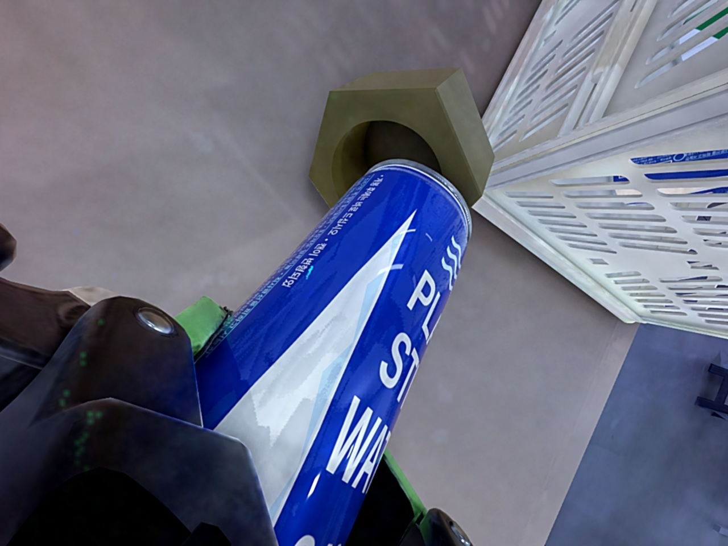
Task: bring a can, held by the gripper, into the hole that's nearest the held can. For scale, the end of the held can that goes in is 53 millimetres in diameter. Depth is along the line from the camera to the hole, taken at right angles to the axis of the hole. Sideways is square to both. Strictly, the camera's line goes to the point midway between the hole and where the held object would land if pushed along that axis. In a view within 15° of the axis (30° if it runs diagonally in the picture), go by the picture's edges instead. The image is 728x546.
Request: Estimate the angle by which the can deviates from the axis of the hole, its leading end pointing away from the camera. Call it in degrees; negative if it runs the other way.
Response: -6.7
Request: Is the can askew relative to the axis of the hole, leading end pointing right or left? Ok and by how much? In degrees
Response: 0.3° right
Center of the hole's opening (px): (383, 185)
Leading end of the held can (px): (409, 218)
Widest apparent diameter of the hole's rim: 122 px
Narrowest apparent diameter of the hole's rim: 105 px
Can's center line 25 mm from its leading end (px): (383, 257)
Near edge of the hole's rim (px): (417, 133)
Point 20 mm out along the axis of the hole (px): (364, 206)
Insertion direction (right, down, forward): [0.43, -0.65, 0.63]
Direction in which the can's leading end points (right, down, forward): [0.48, -0.70, 0.54]
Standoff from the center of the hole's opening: 14 mm
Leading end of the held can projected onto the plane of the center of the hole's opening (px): (419, 202)
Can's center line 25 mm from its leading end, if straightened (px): (387, 253)
